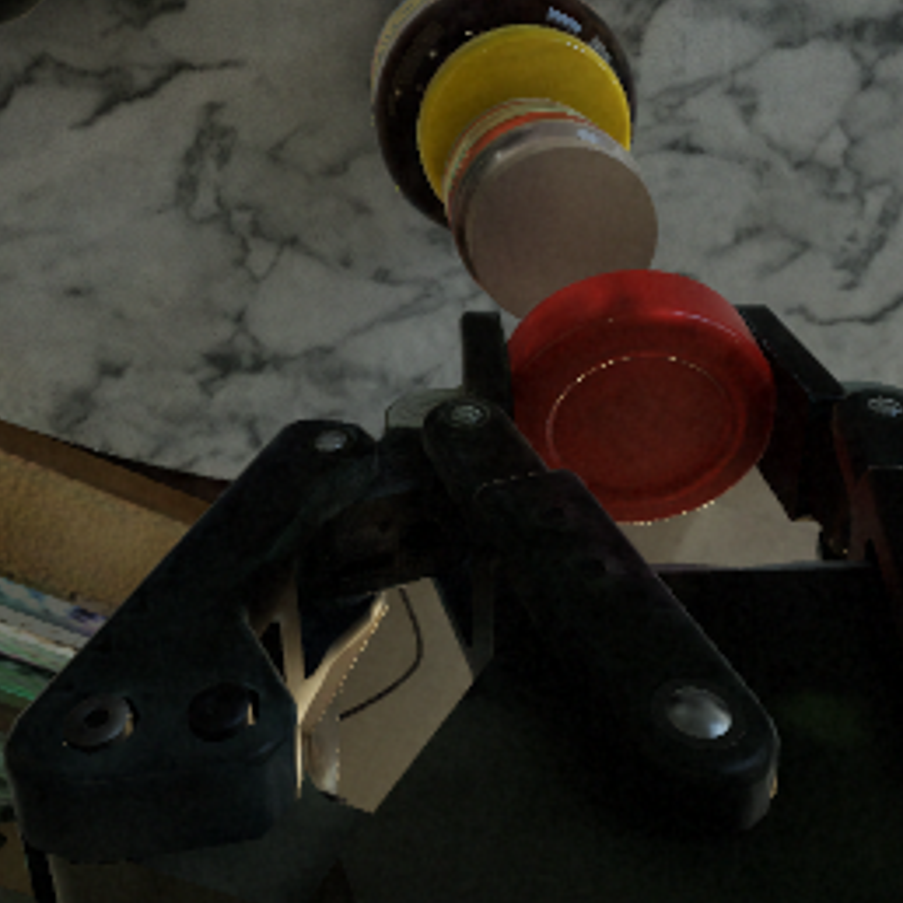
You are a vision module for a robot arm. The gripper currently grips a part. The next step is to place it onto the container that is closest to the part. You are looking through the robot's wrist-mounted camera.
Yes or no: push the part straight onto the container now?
No. Tilt the part's tail end 4° to the right and 13° toward the top of the picture, pivoting on its leading end. Shift the part 2.7 mm to the left and 12.9 mm toward the top of the picture. Then push it straight on.
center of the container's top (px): (564, 239)
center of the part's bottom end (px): (624, 377)
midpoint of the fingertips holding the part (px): (607, 351)
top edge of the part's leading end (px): (639, 268)
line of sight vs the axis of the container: 20°
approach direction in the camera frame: [-0.05, -0.30, 0.95]
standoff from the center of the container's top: 40.0 mm
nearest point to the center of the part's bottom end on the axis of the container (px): (613, 307)
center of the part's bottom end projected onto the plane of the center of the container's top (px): (574, 297)
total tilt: 13°
